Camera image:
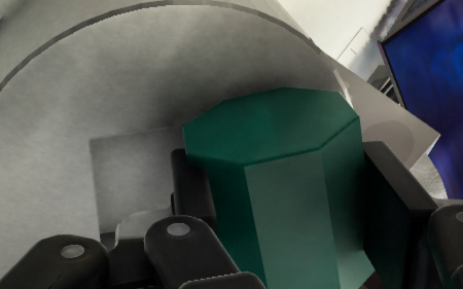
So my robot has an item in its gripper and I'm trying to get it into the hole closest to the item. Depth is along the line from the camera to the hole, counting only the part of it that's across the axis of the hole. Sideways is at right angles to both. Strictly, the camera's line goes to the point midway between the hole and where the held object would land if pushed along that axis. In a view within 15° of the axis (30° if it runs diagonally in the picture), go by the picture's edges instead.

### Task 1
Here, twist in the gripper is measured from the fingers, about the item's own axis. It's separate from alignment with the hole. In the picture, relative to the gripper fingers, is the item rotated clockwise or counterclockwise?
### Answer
It's rotated counterclockwise.

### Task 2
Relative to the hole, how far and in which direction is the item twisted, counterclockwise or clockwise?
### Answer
It's twisted 9° counterclockwise.

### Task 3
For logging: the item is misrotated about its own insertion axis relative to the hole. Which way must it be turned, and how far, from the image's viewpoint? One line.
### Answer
clockwise 9 degrees

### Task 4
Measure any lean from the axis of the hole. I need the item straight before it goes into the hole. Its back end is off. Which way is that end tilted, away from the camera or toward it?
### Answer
Toward the camera.

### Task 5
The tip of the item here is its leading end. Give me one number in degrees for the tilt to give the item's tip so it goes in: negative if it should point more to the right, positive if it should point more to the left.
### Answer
+5°

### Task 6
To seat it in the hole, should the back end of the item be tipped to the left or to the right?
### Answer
right

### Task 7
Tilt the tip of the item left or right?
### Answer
Left

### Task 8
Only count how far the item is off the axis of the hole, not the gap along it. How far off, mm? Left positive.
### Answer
-27 mm

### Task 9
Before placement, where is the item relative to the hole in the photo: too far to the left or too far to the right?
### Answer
It's too far to the right.
